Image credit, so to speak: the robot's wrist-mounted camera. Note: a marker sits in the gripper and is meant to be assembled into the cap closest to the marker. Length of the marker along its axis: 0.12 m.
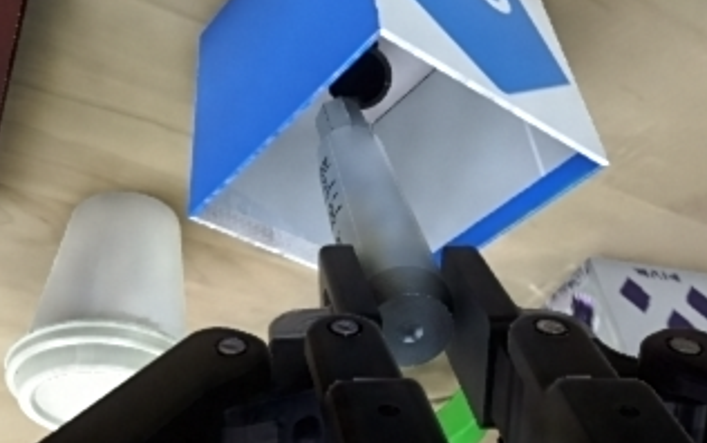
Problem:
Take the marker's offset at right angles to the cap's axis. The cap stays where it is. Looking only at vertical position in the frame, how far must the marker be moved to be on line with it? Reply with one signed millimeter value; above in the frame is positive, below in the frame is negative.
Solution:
+14 mm

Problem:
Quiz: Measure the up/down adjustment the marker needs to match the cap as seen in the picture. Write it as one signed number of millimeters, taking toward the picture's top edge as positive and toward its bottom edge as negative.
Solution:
+14 mm

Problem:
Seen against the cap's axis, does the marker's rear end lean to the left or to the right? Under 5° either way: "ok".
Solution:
ok

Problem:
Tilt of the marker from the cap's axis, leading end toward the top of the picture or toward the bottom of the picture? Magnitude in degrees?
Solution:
Up, 14°

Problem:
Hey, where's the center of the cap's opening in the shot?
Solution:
(359, 77)

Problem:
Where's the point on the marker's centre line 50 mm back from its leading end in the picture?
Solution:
(361, 180)

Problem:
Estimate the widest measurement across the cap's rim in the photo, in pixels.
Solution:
54 px

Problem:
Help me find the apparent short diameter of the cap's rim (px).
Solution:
52 px

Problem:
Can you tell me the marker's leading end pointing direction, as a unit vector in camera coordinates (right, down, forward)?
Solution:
[-0.02, -0.40, 0.91]

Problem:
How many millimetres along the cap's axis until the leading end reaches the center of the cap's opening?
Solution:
Can't tell exactly when looking along the axis: about 0 to 16 mm. A look from the side would help.

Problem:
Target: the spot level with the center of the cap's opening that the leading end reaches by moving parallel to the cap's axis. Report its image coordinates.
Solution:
(337, 118)

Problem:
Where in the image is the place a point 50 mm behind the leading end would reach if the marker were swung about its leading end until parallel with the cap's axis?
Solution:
(355, 138)

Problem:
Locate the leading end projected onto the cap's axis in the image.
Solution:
(361, 77)
